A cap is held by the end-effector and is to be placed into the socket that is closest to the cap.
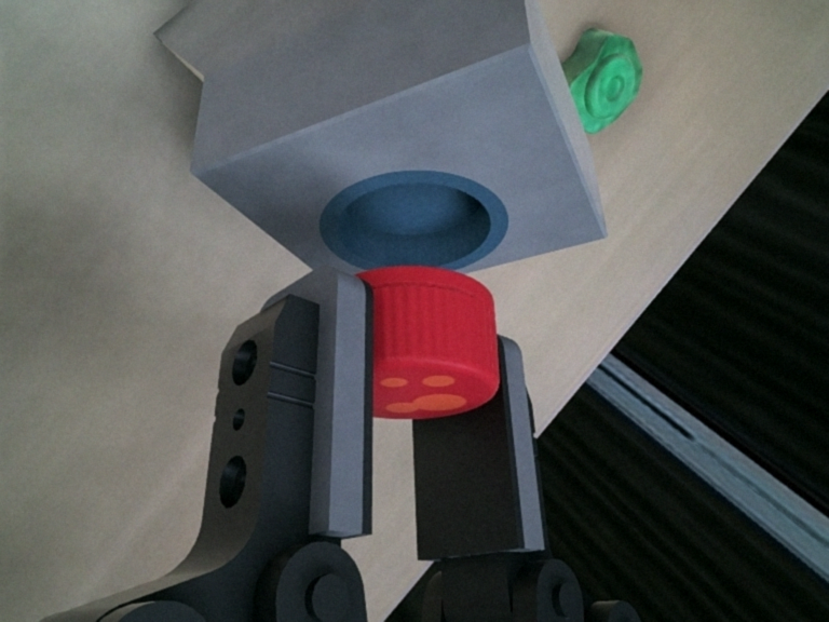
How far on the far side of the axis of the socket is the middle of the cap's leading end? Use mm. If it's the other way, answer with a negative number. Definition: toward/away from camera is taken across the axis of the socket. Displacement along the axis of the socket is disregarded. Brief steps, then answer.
Leading end at (407, 307), socket at (414, 230)
Gap along the axis ≈ 27.3 mm
Pushed straight in, it lands at (403, 178)
Its miss has a component of 52.1 px to the near side
Scale that way ≈ 2.94 px/mm
Offset = 52.1 / 2.94 = 17.7 mm
Final answer: -17.7
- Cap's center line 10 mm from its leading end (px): (408, 362)
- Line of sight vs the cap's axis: 64 deg
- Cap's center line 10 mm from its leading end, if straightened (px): (408, 362)
